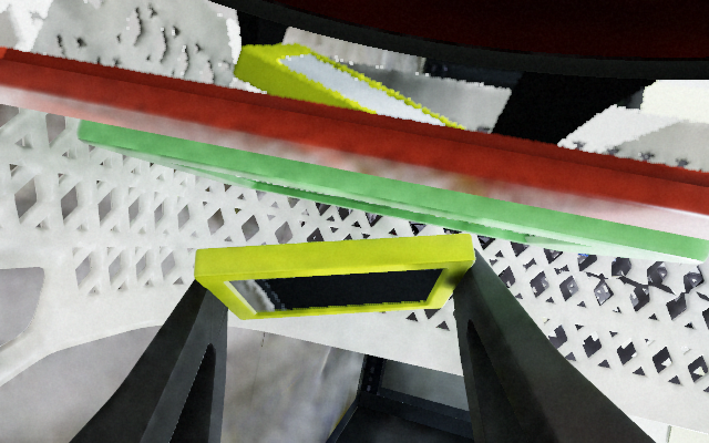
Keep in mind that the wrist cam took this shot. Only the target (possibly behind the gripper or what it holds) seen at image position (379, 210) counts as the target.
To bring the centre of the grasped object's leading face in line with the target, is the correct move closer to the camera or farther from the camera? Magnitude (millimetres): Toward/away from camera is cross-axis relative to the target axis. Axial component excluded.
Hard to tell from this view: probably between 11.0 mm closer and 11.0 mm farther. I'd look again from closer, or from another side.

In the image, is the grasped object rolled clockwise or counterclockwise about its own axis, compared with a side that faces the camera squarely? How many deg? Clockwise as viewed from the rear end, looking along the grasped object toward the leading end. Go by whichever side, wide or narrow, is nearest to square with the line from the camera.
Counterclockwise, 1 deg

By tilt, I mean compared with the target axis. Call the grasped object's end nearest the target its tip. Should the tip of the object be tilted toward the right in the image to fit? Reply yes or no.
yes

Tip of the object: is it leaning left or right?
Left.

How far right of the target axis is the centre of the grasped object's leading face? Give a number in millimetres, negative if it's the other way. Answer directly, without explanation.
-6.6

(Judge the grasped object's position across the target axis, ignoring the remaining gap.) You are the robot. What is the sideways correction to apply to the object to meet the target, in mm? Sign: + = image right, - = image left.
+6.6 mm

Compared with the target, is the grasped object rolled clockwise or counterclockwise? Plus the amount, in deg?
Clockwise, 5 deg

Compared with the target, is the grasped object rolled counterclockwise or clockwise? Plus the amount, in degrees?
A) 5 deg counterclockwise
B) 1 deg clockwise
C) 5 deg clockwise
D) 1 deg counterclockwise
C

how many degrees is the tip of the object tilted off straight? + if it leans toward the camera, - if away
-23°

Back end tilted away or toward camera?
toward

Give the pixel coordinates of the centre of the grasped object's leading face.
(337, 270)

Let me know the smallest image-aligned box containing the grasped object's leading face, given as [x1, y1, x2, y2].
[193, 231, 472, 298]

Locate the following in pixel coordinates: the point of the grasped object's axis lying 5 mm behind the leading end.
(338, 291)

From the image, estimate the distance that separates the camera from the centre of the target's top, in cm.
11.2 cm

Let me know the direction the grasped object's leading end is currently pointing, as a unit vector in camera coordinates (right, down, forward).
[-0.06, -0.92, 0.39]

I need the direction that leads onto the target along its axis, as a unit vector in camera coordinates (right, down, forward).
[0.20, -0.98, 0.01]

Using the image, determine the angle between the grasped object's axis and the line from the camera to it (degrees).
73 deg

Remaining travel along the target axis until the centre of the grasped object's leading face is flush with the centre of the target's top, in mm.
15.7 mm

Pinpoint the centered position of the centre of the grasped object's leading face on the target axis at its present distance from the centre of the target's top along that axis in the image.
(365, 276)

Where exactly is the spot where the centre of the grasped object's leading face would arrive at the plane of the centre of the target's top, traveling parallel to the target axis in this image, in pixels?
(351, 204)
